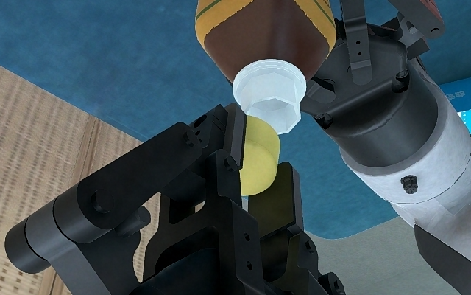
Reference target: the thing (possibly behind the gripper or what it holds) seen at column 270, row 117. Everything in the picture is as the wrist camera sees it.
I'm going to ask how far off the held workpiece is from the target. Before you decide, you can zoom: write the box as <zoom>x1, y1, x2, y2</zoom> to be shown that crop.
<zoom>180, 60, 340, 220</zoom>
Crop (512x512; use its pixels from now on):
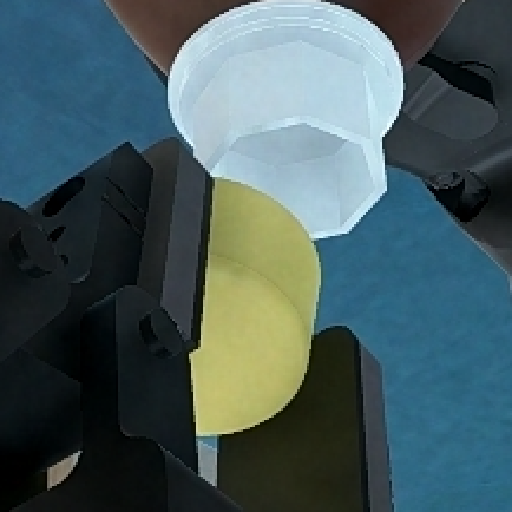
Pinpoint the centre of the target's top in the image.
(290, 184)
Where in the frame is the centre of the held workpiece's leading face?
(205, 269)
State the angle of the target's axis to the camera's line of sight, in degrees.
47
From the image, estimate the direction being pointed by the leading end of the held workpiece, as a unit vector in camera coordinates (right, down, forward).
[0.15, -0.62, 0.77]
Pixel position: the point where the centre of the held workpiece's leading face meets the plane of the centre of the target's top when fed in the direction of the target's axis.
(205, 232)
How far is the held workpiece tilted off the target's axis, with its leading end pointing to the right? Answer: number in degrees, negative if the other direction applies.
8
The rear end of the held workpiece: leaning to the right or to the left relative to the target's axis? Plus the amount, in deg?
8° left
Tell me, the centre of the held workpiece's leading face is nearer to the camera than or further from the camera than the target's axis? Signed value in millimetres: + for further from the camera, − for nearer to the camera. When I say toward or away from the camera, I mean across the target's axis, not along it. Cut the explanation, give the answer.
9.2
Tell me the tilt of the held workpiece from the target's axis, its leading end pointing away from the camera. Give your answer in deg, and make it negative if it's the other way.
12
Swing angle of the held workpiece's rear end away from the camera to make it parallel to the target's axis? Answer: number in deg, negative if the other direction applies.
12
